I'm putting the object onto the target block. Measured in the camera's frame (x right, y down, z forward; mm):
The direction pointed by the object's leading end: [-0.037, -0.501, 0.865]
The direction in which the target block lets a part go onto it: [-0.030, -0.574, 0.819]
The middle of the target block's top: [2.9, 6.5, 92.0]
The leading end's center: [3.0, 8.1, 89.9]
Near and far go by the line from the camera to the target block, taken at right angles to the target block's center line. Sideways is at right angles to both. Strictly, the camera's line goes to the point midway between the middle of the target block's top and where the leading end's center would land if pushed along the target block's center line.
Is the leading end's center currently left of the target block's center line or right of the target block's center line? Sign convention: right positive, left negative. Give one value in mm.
0.0
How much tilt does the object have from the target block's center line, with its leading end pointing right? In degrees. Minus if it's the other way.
-1
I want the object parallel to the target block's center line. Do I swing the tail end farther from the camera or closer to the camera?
Farther
